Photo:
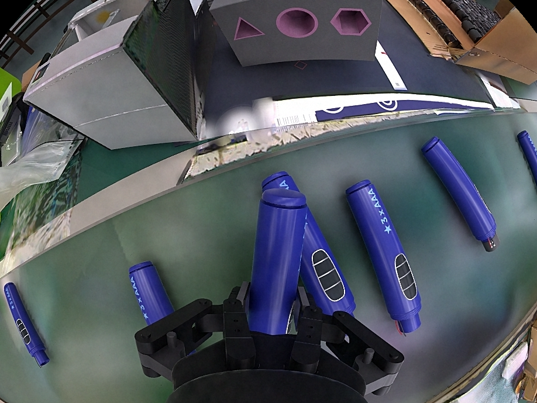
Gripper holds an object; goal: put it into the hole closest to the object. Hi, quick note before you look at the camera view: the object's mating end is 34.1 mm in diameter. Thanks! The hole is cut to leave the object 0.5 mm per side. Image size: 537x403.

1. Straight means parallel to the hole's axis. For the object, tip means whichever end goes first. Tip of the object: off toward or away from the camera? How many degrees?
Toward, 23°
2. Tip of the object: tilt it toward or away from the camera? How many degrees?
Away, 23°
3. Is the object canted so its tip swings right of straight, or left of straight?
Right
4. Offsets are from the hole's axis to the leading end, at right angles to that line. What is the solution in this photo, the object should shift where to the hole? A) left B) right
B
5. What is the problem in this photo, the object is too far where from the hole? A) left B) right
A
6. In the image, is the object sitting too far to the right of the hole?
No
